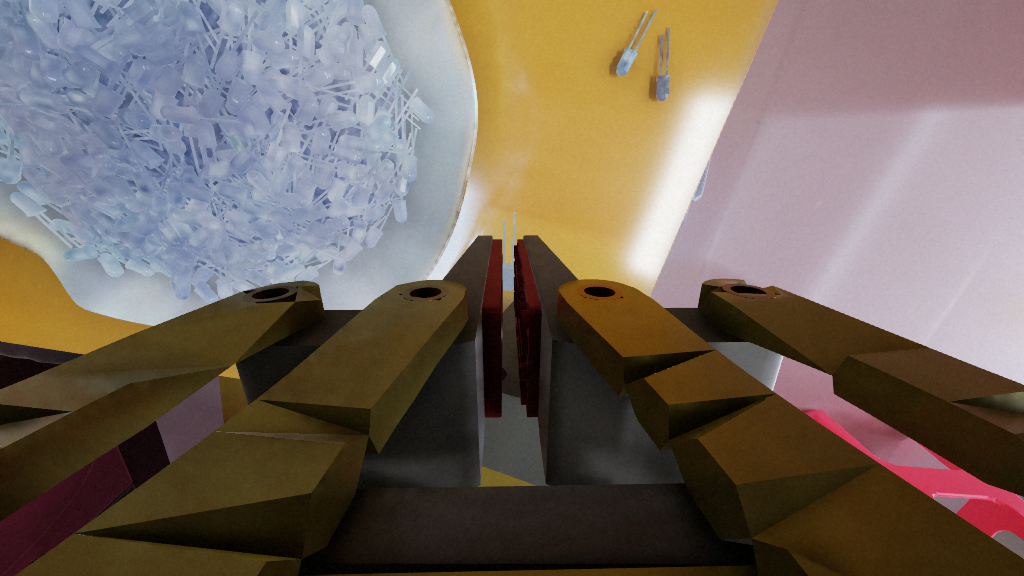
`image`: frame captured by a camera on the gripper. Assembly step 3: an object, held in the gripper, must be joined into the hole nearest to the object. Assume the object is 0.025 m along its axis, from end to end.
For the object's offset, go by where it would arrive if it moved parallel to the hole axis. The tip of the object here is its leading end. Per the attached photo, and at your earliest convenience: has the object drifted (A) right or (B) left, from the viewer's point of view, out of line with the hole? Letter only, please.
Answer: A
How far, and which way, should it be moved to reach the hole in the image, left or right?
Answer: 4.1 mm left
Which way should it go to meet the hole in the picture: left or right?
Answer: Left
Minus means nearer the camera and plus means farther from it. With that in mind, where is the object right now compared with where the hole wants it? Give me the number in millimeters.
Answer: +4.6 mm
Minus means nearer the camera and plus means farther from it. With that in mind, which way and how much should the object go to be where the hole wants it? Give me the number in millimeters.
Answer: -4.6 mm
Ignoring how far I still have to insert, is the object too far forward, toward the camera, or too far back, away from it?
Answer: It's too far back.
